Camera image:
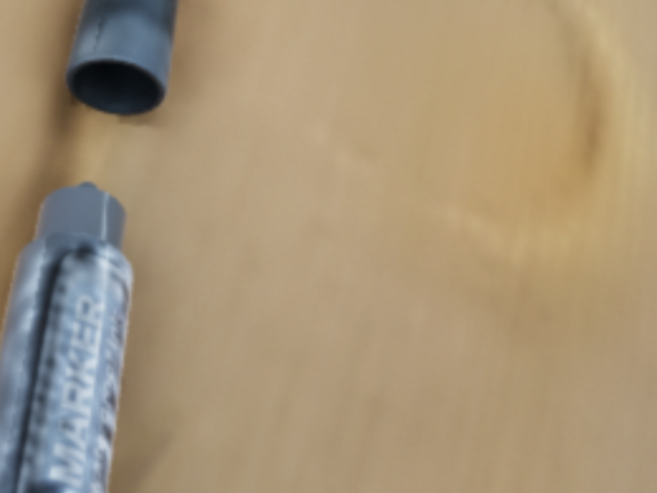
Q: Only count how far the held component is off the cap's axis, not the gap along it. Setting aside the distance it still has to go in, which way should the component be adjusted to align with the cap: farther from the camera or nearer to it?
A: Farther

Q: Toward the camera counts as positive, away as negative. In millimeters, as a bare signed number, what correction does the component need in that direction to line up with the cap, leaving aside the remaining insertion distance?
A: -1.8

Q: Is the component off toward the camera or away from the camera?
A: toward the camera

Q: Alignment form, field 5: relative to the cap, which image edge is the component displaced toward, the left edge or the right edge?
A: Left edge

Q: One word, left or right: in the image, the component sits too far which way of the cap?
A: left

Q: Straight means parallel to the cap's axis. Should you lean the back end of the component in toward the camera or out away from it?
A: away

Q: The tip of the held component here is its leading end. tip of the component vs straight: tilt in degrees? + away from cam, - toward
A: +15°

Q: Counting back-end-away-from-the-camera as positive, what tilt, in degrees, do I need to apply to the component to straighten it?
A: 15 degrees
